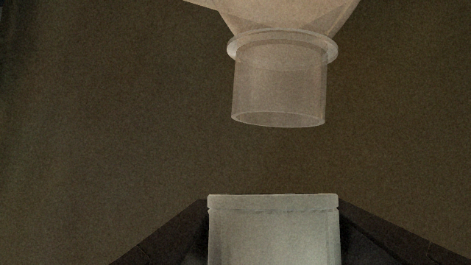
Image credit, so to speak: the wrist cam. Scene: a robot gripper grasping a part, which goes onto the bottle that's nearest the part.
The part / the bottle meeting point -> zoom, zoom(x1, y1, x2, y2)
zoom(170, 30, 390, 250)
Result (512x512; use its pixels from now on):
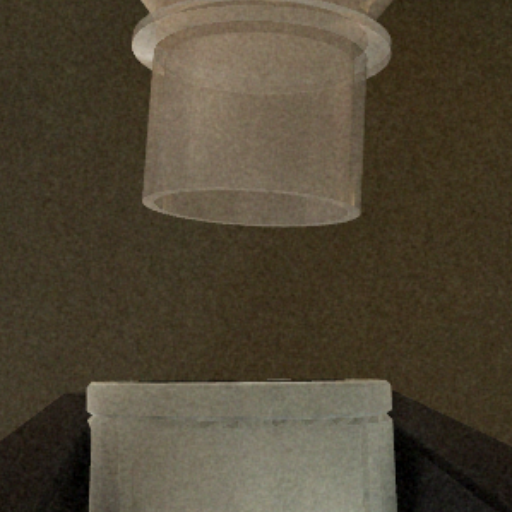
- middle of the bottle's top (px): (249, 209)
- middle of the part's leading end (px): (236, 380)
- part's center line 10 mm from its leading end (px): (238, 475)
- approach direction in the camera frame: [0.08, -0.99, 0.14]
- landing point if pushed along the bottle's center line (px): (247, 205)

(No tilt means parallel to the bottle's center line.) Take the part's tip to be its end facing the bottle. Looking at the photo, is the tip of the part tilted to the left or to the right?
To the left.

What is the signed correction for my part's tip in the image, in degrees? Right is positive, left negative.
5°

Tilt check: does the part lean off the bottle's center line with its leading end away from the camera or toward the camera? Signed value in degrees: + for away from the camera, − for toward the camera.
0

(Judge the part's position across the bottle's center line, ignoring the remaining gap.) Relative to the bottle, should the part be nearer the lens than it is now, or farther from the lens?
Farther

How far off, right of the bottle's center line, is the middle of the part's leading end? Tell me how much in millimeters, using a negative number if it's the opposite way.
-0.3
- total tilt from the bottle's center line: 5°
